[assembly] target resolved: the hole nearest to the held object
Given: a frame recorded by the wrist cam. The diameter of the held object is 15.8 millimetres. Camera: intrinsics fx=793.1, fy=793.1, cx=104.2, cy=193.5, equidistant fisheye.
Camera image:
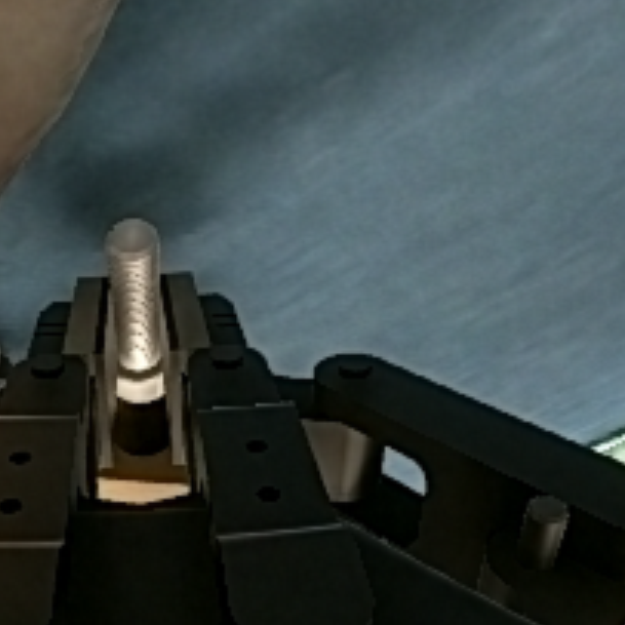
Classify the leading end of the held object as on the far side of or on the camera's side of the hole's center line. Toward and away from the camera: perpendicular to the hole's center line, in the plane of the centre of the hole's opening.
far side
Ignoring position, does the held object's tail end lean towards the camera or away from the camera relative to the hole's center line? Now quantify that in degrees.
away, 0.2°
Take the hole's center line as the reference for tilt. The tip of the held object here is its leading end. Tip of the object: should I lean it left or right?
Right.
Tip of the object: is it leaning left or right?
Left.
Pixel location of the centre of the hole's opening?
[144, 421]
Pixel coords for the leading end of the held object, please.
[139, 374]
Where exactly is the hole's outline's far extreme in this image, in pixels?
[132, 391]
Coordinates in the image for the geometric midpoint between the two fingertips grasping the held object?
[137, 333]
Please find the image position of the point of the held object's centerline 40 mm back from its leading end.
[134, 268]
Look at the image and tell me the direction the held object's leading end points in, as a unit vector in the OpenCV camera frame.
[0.06, 0.68, 0.73]
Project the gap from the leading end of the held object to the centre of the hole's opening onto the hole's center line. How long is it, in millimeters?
2.3 mm
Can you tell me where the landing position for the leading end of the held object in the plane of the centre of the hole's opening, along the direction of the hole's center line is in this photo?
[141, 378]
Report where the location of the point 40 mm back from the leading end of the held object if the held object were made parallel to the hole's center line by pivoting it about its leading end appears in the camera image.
[103, 279]
